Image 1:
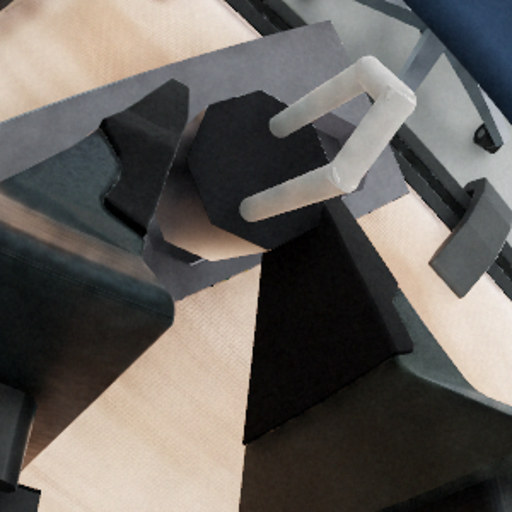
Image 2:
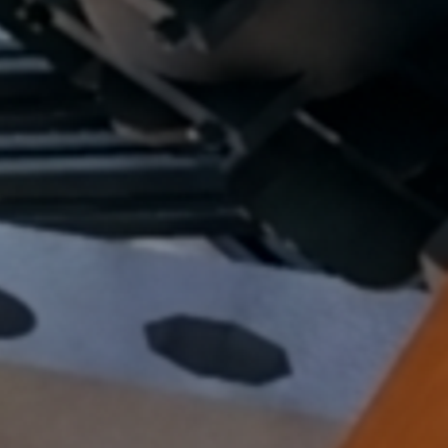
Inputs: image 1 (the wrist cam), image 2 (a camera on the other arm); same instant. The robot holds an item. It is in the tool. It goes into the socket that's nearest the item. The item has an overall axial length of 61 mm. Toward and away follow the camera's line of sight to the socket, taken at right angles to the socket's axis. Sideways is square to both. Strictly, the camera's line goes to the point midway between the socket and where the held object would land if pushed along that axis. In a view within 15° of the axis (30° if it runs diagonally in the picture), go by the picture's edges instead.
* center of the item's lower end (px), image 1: (209, 195)
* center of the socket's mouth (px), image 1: (190, 212)
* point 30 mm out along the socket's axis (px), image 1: (214, 194)
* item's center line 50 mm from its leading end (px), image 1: (352, 123)
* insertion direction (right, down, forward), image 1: [-0.27, 0.18, 0.95]
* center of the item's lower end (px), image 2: (290, 201)
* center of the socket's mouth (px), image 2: (217, 349)
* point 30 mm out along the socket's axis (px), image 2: (294, 217)
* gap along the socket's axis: 33.1 mm
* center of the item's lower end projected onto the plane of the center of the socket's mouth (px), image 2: (206, 347)
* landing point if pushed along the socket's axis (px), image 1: (183, 215)
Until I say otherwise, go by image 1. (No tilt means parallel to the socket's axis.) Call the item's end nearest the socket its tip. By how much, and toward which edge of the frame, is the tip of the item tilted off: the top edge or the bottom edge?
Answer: 1.5° toward the bottom edge
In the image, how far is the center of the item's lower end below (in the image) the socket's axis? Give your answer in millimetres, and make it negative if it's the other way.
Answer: 0.7
